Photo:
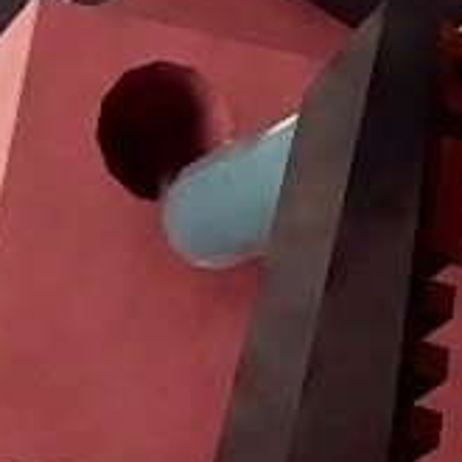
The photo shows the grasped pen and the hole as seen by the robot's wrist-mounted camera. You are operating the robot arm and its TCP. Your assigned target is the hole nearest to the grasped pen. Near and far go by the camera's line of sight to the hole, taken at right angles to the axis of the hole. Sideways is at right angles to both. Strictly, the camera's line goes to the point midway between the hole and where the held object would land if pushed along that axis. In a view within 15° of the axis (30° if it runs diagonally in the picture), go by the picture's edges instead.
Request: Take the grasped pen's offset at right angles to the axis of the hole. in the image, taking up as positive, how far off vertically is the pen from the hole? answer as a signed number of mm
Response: -10 mm

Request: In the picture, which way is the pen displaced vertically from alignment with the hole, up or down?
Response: Down
